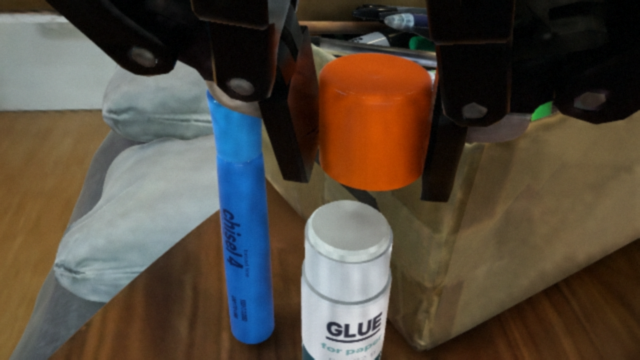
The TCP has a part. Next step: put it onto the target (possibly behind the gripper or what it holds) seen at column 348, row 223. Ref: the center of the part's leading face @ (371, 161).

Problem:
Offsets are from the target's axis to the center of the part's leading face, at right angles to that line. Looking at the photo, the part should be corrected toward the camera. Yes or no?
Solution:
Yes
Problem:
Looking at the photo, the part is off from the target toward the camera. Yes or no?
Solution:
No
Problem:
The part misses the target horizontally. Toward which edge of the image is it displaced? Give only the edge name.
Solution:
right
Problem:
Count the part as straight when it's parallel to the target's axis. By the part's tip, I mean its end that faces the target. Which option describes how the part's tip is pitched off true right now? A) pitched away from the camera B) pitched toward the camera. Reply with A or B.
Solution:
B
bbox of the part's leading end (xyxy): [319, 135, 423, 191]
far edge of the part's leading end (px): (373, 135)
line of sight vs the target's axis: 47.8 degrees
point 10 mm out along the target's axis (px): (350, 196)
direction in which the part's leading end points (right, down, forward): [-0.01, 0.82, 0.57]
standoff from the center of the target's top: 18 mm
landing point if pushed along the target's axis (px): (366, 212)
